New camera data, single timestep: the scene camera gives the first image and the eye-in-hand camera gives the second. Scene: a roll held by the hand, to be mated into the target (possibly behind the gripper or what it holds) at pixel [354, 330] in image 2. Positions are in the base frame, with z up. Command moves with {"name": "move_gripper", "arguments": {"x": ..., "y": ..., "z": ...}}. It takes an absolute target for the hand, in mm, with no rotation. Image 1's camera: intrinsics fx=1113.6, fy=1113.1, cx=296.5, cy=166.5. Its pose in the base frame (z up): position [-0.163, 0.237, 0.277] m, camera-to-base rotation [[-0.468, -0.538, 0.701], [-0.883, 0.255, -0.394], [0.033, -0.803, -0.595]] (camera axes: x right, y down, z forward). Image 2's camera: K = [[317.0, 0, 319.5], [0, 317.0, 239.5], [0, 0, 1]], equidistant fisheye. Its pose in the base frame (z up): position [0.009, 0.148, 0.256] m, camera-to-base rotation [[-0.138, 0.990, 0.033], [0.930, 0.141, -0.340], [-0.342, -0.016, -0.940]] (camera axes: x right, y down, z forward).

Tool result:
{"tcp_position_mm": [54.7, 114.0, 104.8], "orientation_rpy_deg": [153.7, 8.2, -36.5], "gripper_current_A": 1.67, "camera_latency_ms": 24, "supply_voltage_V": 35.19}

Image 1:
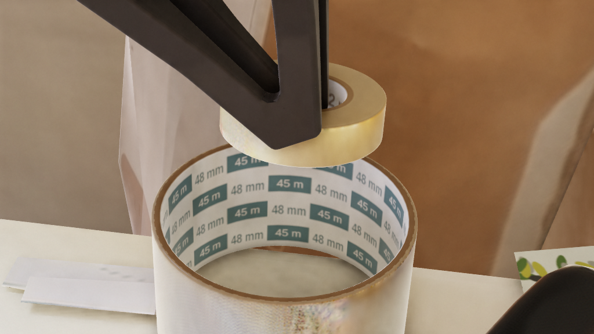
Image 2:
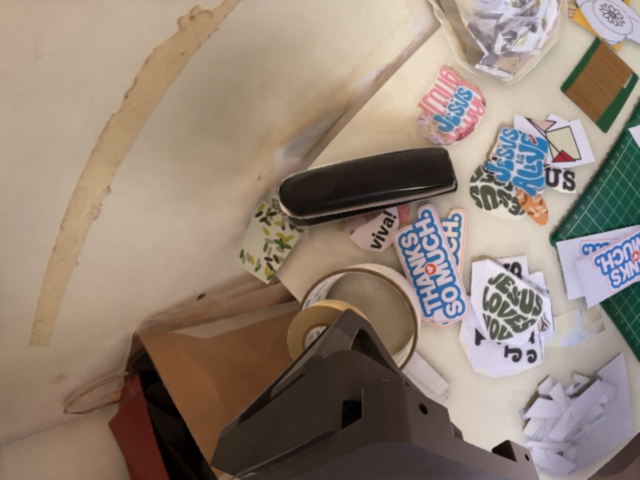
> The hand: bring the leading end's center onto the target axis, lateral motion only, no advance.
{"name": "move_gripper", "arguments": {"x": 56.5, "y": 117.5, "z": 104.8}}
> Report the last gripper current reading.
1.67 A
